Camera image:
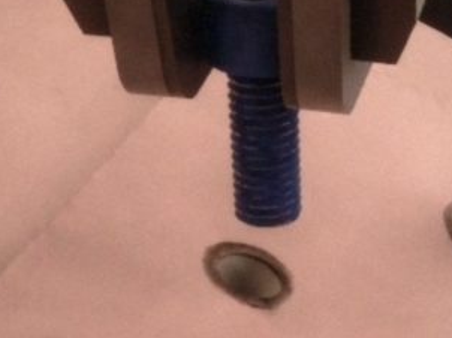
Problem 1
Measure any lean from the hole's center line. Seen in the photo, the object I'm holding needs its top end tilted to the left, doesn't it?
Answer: No
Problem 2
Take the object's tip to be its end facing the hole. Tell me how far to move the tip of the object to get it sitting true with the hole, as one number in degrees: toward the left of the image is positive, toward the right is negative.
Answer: 23°
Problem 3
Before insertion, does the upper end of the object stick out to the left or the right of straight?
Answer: left
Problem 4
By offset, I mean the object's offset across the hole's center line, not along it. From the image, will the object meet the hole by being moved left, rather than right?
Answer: No
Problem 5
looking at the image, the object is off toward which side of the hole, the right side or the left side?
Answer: the left side
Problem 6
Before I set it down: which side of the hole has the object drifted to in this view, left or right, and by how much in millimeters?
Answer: Left, 1 millimeter
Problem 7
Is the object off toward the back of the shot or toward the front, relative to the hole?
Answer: Toward the front
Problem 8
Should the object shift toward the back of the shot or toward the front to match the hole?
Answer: Toward the back
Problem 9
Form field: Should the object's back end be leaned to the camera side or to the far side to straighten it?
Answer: The back end should be leaned 3° to the camera side.
